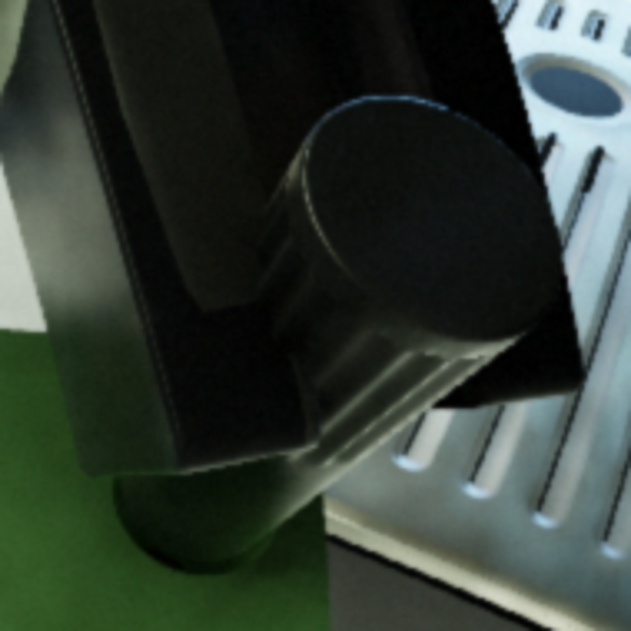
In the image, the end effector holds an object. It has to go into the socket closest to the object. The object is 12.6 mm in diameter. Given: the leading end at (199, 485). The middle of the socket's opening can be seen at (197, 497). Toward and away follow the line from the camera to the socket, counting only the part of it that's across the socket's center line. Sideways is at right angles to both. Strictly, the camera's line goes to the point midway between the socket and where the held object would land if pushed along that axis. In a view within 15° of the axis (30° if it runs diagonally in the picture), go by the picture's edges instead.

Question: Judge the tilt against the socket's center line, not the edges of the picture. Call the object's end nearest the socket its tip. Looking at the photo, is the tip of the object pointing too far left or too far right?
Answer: It's pointing too far left.

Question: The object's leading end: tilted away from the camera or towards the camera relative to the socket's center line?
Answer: away

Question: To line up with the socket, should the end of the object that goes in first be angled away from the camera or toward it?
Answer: toward
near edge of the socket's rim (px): (161, 564)
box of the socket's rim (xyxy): [112, 424, 278, 575]
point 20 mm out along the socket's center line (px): (270, 359)
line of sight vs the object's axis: 23°
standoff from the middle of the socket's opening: 1.6 mm
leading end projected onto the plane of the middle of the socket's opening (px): (194, 494)
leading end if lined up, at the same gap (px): (201, 488)
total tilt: 10°
